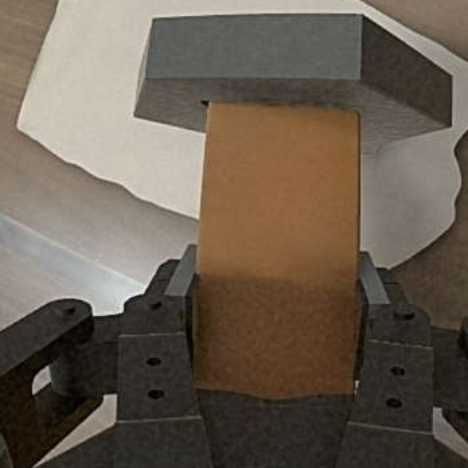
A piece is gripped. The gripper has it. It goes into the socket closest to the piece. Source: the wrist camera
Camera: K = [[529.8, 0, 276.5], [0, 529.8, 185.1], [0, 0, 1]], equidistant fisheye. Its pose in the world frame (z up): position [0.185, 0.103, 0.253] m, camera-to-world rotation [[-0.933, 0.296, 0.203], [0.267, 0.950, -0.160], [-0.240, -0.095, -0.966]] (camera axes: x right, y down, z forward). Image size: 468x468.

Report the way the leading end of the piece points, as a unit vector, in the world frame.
[-0.30, -0.94, -0.16]
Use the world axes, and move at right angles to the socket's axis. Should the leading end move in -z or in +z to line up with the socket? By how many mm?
-z, 16 mm
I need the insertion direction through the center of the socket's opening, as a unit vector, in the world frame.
[-0.35, -0.94, 0.00]
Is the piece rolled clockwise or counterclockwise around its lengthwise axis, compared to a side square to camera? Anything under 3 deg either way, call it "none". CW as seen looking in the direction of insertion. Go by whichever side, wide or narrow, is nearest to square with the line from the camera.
none
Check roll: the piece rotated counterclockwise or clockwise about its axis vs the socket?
clockwise
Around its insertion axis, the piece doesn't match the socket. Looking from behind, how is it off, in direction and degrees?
Clockwise by 11°
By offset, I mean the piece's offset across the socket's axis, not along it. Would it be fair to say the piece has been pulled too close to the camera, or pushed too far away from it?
pulled
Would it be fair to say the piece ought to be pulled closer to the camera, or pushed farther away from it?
pushed
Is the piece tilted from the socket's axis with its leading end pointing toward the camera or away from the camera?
away
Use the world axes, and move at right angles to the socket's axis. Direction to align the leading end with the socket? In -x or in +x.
+x
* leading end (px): [282, 134]
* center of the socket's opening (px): [283, 120]
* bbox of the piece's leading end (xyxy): [208, 97, 360, 162]
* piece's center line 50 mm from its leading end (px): [271, 293]
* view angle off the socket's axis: 78 deg
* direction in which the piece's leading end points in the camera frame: [0.07, -0.97, 0.24]
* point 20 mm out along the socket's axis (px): [279, 177]
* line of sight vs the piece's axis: 71 deg
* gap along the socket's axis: 8 mm
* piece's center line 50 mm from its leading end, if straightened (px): [271, 292]
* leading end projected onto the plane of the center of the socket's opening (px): [284, 110]
